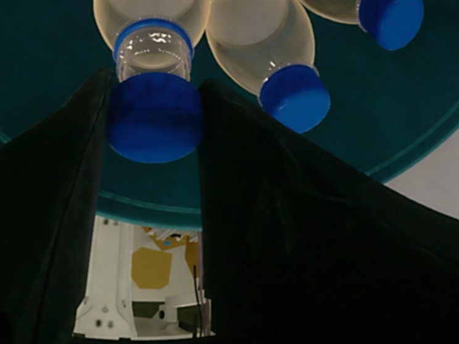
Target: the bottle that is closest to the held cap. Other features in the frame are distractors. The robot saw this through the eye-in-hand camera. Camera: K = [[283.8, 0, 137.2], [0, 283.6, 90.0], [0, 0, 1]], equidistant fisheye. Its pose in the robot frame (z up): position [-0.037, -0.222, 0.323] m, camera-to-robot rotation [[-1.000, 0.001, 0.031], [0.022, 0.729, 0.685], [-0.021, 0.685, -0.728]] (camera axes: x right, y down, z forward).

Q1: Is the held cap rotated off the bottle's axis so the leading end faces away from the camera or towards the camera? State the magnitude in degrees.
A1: 1° towards
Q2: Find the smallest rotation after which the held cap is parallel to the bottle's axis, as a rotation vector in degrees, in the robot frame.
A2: [1, 1, 0]
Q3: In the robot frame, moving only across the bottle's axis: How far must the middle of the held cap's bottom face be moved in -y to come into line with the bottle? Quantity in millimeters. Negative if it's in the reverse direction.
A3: 2.1
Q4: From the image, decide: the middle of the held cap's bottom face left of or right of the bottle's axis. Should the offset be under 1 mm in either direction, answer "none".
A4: none
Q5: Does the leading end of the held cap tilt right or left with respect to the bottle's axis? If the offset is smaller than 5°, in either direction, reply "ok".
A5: ok
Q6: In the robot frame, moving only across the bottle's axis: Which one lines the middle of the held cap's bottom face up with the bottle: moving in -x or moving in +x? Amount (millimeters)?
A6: 0.2 mm -x
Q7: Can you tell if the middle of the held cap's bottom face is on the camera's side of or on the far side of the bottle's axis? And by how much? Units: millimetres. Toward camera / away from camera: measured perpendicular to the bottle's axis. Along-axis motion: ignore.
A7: 2.1 mm to the far side
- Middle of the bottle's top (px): [154, 77]
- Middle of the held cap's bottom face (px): [154, 107]
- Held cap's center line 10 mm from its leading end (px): [155, 131]
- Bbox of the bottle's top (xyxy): [118, 48, 189, 102]
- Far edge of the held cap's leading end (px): [155, 135]
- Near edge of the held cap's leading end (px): [153, 71]
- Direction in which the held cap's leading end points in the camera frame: [0.00, -0.70, 0.72]
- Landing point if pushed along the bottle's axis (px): [153, 82]
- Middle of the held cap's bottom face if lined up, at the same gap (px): [155, 102]
